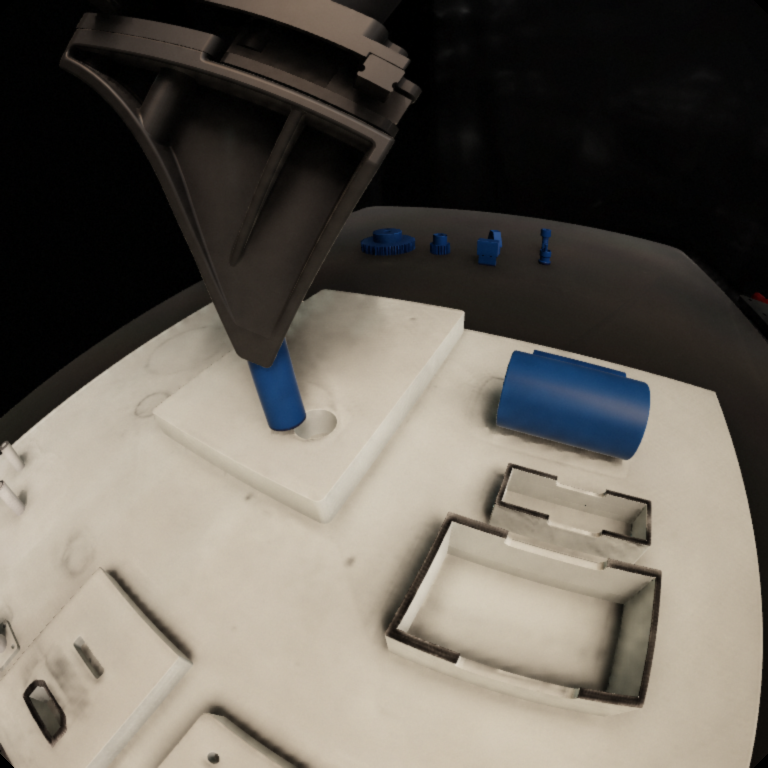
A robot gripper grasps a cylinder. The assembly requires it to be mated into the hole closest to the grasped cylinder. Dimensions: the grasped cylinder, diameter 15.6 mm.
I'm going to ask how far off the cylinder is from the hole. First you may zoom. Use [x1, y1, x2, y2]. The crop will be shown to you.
[220, 310, 390, 480]
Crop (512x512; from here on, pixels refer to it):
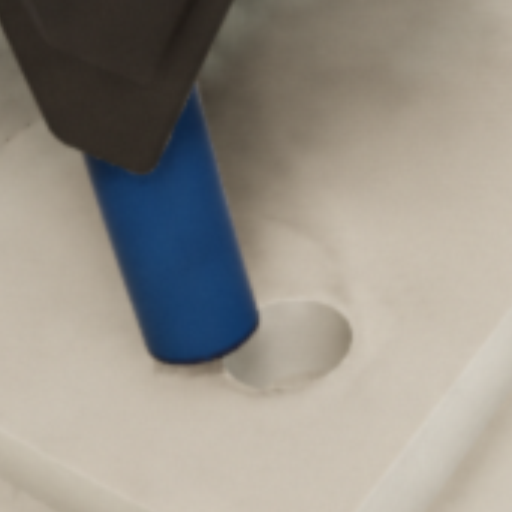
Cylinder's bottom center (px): (203, 332)
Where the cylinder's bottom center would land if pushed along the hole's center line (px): (207, 346)
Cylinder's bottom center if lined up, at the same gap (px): (282, 327)
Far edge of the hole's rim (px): (273, 302)
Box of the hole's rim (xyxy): [222, 299, 351, 388]
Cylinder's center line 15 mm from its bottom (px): (172, 233)
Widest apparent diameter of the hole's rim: 131 px
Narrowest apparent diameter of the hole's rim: 86 px
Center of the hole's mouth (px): (286, 341)
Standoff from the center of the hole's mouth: 2 mm
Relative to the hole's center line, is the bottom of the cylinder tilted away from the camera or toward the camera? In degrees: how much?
Toward, 8.6 degrees
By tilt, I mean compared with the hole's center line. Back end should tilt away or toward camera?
toward
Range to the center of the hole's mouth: 14.5 cm
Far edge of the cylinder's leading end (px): (197, 304)
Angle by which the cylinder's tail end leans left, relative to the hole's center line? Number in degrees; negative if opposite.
1.5
